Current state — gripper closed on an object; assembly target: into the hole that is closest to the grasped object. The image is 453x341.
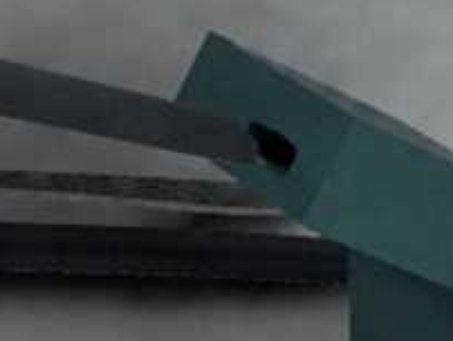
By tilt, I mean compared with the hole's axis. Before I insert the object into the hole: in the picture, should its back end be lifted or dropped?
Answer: Lifted
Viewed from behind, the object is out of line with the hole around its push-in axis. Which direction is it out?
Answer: Clockwise
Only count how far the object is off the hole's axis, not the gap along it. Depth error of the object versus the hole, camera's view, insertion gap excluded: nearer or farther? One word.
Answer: nearer
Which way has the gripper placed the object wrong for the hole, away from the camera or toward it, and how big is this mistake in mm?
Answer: Toward the camera, 2 mm.
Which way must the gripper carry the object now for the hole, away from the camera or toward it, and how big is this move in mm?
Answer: Away from the camera, 2 mm.
